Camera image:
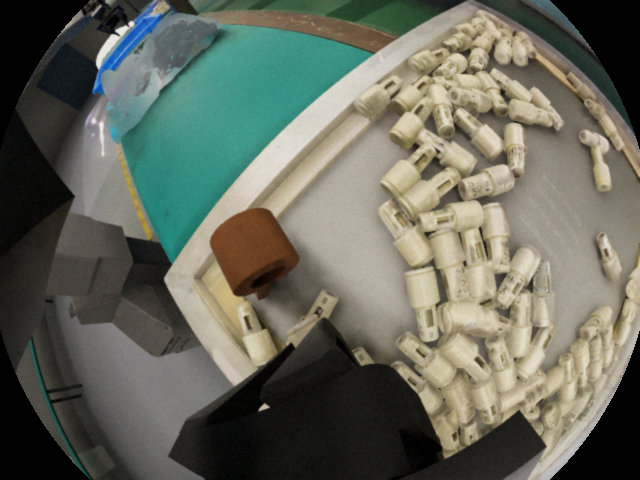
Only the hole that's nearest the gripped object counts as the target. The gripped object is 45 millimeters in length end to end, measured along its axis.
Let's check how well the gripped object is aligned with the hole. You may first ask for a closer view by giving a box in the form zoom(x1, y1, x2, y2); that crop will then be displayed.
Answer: zoom(230, 240, 350, 360)
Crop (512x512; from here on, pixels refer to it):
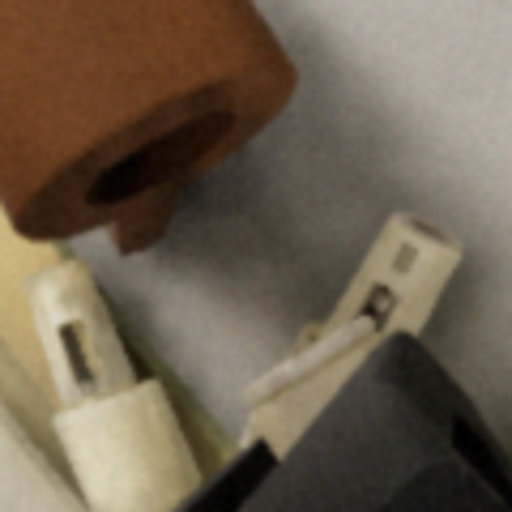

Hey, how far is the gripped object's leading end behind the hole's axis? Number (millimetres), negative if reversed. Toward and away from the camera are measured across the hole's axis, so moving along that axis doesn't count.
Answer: 3

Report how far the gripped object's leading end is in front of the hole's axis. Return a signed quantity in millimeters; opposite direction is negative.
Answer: -3

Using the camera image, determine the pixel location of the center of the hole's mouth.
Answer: (161, 160)

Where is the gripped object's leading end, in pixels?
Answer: (302, 351)

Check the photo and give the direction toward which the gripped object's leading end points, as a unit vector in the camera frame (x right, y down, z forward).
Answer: [-0.55, -0.79, 0.26]

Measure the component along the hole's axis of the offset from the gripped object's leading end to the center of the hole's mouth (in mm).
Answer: 29 mm

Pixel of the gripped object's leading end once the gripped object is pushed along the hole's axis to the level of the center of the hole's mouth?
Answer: (180, 156)

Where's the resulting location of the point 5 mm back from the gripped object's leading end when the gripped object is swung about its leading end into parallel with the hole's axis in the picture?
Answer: (324, 385)
